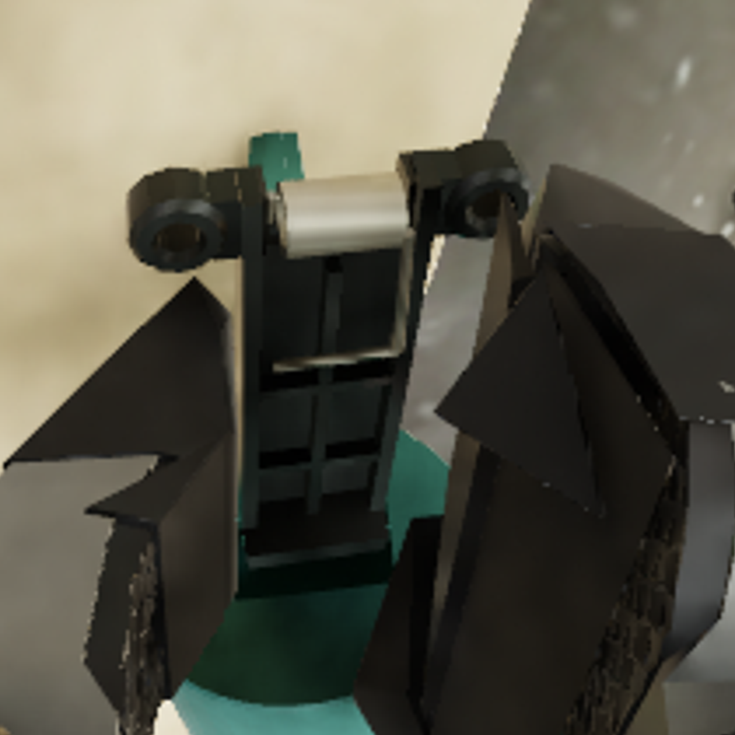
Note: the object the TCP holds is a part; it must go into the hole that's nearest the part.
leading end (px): [310, 531]
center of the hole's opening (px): [296, 546]
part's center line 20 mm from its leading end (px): [321, 420]
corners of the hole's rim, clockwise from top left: [204, 511], [384, 489], [396, 582], [204, 604]
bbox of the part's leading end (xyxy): [236, 495, 386, 569]
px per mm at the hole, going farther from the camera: 7.5
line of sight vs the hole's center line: 35°
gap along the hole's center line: 3.7 mm
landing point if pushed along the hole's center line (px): [315, 550]
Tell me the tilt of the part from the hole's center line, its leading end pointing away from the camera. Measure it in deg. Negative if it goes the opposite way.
6
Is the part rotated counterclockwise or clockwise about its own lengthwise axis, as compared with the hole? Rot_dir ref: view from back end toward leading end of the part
counterclockwise
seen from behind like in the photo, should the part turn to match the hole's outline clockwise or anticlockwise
clockwise
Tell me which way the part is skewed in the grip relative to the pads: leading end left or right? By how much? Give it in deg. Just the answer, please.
1° left
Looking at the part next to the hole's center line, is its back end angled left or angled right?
right
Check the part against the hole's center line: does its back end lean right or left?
right
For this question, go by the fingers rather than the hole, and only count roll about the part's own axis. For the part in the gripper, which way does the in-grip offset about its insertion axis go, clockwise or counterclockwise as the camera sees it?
counterclockwise
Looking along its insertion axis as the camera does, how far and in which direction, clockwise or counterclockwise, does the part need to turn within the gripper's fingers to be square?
It needs to turn 12° clockwise in the fingers.
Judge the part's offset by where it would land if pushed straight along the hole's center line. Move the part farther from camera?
Yes
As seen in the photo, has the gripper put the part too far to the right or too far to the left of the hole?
It has put it too far to the right.
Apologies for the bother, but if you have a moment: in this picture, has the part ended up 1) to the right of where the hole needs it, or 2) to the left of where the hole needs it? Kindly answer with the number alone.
1
